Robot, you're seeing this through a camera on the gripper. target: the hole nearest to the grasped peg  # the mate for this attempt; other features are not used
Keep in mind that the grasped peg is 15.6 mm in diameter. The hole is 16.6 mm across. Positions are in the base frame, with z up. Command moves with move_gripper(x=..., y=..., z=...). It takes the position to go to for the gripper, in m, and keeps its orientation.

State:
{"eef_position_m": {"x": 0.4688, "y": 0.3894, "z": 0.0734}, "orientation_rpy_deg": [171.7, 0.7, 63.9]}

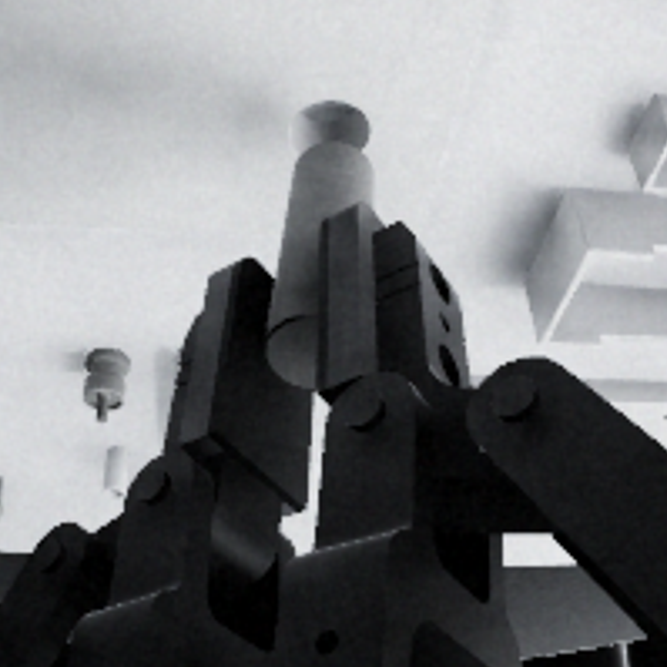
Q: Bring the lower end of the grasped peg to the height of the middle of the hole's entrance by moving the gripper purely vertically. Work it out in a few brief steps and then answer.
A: Now at {"x": 0.4688, "y": 0.3894, "z": 0.0734}
Move by {"x": 0.0000, "y": 0.0000, "z": -0.0166}
x: 0.4688 + 0.0000 = 0.4688
y: 0.3894 + 0.0000 = 0.3894
z: 0.0734 - 0.0166 = 0.0568
Answer: move_gripper(x=0.4688, y=0.3894, z=0.0568)
